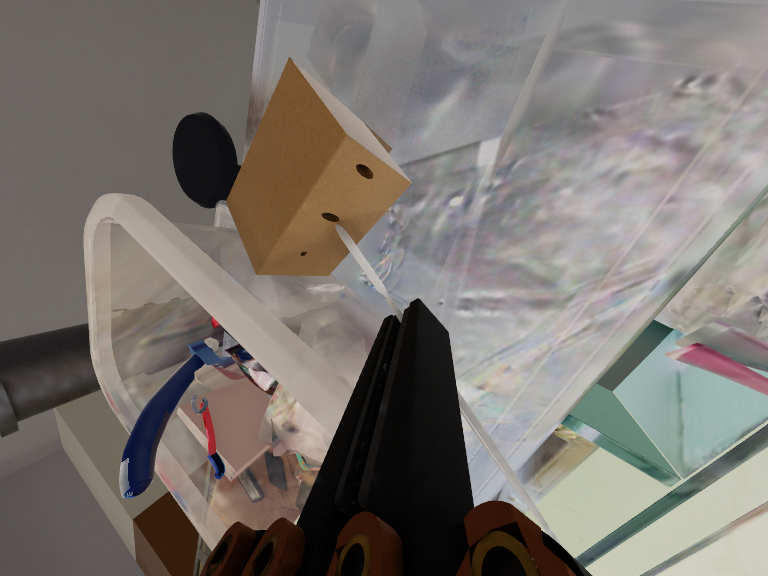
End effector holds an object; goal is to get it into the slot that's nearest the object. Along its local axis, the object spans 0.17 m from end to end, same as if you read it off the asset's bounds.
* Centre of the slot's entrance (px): (330, 217)
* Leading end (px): (337, 224)
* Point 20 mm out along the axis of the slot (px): (354, 257)
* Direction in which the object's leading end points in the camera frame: [-0.57, -0.82, 0.01]
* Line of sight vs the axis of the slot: 51.2 degrees

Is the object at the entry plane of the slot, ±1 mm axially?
Yes
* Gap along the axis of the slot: 0.4 mm
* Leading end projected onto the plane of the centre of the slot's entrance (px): (336, 224)

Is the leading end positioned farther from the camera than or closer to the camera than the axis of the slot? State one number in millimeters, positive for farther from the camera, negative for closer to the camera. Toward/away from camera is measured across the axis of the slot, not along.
5.2

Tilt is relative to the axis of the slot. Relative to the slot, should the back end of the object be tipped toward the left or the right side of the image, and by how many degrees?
Toward the left side, 3.7 degrees

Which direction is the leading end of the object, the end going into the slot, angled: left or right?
left

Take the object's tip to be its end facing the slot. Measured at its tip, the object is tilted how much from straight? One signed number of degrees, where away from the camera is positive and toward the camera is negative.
-17.2°

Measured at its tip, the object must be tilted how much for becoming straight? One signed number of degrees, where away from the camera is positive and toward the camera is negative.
+17.2°
